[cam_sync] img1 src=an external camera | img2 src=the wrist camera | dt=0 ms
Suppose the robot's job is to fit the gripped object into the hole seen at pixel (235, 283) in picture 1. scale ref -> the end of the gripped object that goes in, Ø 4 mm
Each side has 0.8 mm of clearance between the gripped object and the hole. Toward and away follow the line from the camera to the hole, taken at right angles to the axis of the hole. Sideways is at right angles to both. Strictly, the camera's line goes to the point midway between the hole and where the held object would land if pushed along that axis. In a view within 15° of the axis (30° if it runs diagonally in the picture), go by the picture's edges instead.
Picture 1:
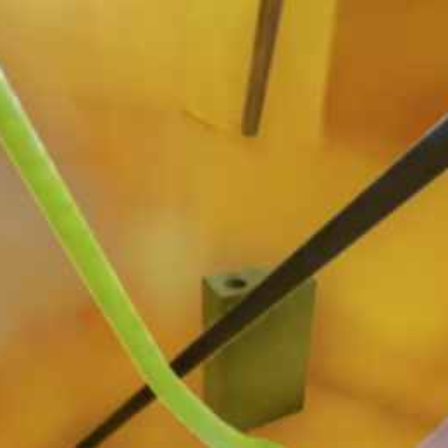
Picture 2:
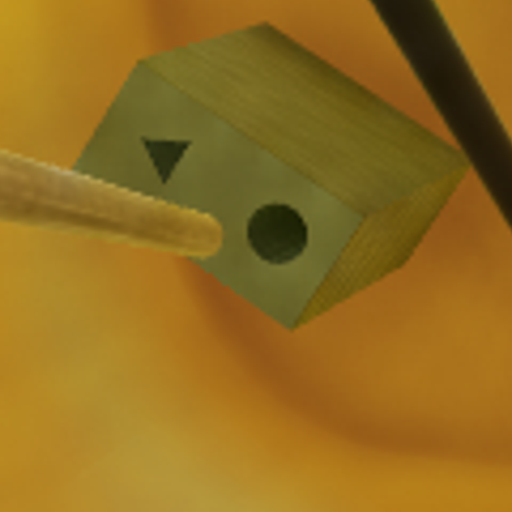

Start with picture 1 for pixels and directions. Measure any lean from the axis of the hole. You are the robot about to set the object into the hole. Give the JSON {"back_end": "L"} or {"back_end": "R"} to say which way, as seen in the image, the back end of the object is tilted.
{"back_end": "R"}
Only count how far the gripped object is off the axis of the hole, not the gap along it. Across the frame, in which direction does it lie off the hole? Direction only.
right
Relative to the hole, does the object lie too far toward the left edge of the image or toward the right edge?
It lies too far toward the right edge.
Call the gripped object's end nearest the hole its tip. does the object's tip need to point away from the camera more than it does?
no
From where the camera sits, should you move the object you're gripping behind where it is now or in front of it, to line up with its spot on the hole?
Behind
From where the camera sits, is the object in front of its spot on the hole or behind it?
in front
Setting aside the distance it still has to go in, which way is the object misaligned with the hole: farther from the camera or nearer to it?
Nearer
